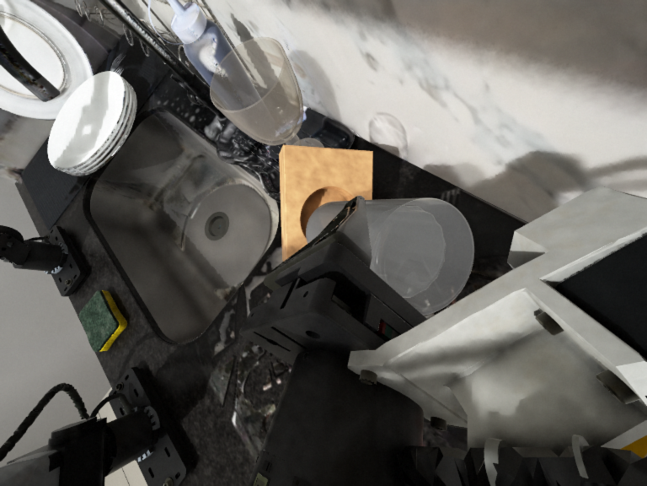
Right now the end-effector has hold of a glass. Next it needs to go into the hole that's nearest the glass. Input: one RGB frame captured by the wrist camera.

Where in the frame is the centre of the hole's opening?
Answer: [332, 219]
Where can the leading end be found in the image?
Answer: [335, 232]
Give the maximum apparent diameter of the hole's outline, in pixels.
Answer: 65 px
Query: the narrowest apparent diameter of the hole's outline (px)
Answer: 61 px
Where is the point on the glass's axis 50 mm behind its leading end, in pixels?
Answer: [354, 237]
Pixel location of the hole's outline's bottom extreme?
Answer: [327, 251]
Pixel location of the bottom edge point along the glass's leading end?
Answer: [330, 262]
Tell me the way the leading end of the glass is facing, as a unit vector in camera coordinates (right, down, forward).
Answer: [-0.28, -0.14, 0.95]
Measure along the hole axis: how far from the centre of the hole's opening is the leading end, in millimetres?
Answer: Unclear from this far: roughly 4 to 32 mm. A closer look would help.
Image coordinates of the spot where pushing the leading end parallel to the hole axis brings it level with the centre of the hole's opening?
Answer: [332, 231]
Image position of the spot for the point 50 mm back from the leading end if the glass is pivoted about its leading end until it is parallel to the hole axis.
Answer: [354, 236]
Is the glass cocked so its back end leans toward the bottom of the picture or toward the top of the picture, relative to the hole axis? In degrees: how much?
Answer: Down, 1°
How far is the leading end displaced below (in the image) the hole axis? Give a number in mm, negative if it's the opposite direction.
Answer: 13.3
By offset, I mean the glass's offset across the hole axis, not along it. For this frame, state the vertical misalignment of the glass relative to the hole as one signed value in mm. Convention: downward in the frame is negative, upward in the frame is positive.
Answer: -13.3 mm
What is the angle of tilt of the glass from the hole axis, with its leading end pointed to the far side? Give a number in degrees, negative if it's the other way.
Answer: 0
